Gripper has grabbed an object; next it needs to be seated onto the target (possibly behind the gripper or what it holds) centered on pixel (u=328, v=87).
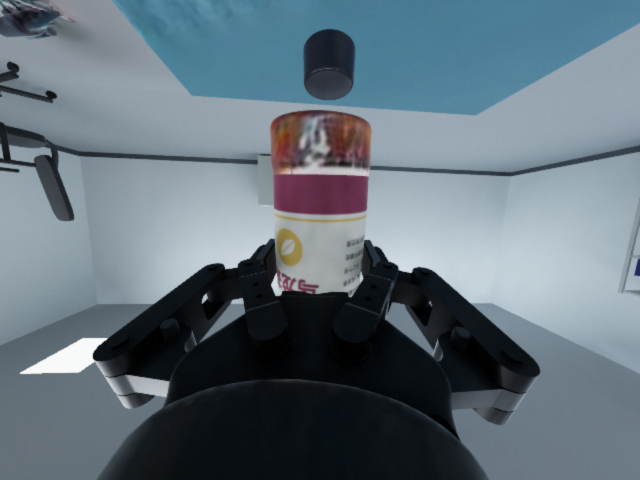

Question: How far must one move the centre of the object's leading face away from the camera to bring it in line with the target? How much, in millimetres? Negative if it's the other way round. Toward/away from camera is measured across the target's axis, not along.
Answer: -1.6
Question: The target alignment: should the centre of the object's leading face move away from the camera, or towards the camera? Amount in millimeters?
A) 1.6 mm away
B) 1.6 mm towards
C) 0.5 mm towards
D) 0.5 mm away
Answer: B
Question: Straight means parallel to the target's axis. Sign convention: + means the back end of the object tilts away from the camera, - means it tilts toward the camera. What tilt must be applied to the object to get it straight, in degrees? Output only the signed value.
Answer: -10
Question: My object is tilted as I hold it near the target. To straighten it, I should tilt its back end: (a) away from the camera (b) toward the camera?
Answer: b
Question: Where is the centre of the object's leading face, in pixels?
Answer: [320, 124]
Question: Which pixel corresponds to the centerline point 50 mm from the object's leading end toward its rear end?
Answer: [319, 204]
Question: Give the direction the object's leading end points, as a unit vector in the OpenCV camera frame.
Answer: [0.02, -0.96, -0.29]
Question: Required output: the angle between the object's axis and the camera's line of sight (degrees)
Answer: 76°
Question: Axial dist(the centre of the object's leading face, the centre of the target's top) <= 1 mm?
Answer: no
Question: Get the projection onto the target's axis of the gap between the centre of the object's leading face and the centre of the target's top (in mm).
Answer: 20.4 mm
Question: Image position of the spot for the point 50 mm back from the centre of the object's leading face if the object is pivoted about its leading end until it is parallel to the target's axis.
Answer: [318, 204]
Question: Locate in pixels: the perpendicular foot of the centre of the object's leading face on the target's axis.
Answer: [327, 122]
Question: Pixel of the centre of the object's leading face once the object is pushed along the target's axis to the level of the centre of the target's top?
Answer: [321, 88]
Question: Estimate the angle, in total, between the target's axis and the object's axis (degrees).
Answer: 10°
